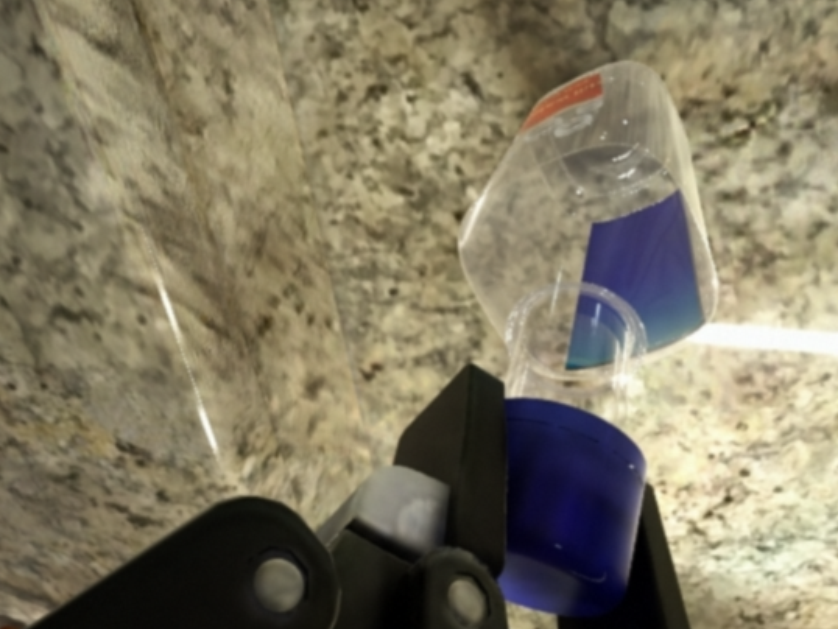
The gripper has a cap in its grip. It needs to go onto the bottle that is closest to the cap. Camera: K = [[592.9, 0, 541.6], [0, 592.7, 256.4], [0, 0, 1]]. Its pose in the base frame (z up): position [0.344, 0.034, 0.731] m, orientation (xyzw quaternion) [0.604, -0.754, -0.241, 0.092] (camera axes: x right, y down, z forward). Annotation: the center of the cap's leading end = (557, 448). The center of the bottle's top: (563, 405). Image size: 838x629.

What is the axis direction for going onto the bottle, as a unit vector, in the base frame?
[0.00, 0.00, -1.00]

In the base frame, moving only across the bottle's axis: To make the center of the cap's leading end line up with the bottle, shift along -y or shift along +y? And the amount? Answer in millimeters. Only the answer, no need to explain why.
+y, 1.6 mm

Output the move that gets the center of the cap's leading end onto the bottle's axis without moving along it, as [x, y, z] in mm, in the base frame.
[-3.4, 1.6, 0.0]

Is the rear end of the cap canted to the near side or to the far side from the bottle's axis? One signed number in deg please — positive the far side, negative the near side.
17

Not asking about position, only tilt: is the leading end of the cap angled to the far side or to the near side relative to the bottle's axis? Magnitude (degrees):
Near side, 17 deg

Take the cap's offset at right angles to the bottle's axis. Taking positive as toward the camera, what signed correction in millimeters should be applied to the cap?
-3.8 mm

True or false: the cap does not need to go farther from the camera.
False

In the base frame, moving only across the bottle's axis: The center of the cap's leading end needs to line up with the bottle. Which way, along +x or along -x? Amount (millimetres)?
-x, 3.4 mm

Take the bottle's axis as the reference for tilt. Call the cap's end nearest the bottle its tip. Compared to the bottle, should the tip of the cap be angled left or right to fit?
Left.

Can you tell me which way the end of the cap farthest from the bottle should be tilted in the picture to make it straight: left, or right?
Right
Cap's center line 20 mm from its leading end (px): (524, 568)
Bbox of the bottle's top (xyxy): [500, 354, 628, 452]
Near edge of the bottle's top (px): (572, 355)
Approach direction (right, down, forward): [0.15, -0.47, 0.87]
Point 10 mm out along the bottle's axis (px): (556, 443)
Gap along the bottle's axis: 14.7 mm
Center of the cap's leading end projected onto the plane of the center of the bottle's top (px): (567, 391)
